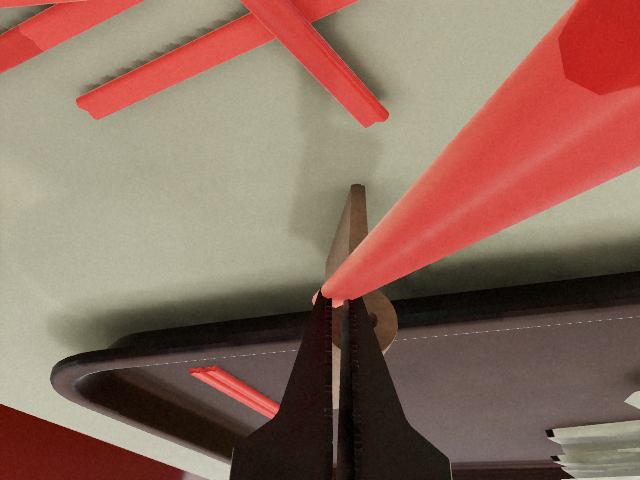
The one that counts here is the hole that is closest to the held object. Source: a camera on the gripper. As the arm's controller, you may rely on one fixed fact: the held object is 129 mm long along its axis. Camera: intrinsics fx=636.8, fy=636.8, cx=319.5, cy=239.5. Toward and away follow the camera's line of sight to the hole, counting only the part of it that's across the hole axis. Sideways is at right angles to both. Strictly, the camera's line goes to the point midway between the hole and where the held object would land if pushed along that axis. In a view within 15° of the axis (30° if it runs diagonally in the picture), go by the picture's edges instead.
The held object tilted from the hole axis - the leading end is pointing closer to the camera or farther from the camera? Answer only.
Farther
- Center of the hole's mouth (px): [360, 319]
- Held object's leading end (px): [326, 301]
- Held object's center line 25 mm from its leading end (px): [336, 294]
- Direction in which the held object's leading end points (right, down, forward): [-0.06, 0.15, 0.99]
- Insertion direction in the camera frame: [-0.14, 0.48, 0.86]
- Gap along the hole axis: 2 mm
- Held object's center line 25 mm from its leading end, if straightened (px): [346, 247]
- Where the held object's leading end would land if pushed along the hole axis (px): [325, 303]
